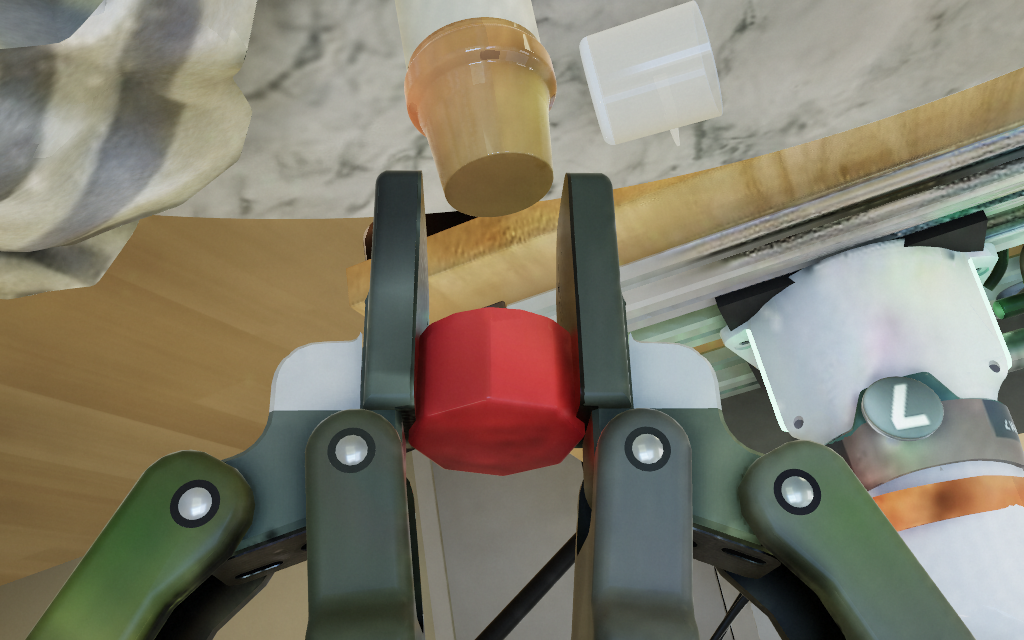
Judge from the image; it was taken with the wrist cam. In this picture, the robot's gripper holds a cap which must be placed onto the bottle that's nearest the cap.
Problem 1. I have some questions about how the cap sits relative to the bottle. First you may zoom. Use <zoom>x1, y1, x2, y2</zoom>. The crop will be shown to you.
<zoom>290, 70, 760, 540</zoom>
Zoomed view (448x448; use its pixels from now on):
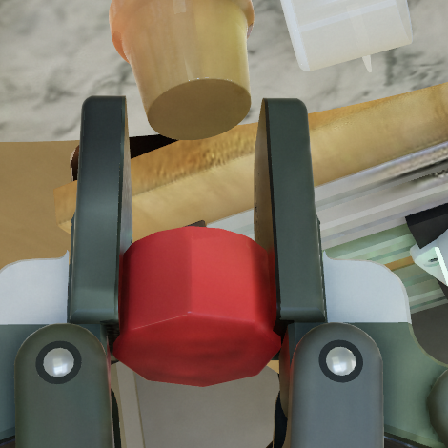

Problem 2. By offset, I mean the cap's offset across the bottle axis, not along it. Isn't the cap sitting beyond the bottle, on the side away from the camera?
No

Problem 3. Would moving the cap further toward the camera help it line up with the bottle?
No

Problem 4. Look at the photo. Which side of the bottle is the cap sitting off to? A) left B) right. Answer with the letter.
A

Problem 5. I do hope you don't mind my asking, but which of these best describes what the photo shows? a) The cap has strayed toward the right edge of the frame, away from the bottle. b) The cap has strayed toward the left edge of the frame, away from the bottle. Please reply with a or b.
b

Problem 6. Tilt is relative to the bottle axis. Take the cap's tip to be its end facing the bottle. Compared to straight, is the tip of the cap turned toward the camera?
No

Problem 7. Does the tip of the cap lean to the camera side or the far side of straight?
It leans to the far side, by 8°.

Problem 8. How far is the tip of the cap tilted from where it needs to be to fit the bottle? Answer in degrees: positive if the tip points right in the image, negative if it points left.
+8°

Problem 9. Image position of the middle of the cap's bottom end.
[195, 268]

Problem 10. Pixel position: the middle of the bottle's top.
[199, 111]

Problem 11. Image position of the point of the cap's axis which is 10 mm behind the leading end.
[196, 326]

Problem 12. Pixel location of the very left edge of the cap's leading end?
[119, 274]

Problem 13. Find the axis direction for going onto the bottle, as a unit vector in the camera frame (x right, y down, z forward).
[-0.17, -0.88, 0.44]

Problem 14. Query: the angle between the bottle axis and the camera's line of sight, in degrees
56

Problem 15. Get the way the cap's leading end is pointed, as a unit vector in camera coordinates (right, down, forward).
[-0.02, -0.83, 0.56]

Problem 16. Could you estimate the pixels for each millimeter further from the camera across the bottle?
3.3

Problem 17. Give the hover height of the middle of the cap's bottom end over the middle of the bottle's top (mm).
30

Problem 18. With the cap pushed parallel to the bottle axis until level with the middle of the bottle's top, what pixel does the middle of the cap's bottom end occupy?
[167, 110]

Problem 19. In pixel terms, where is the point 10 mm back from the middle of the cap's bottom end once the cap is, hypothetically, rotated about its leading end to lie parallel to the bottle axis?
[206, 329]

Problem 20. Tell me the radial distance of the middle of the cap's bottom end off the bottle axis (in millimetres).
6
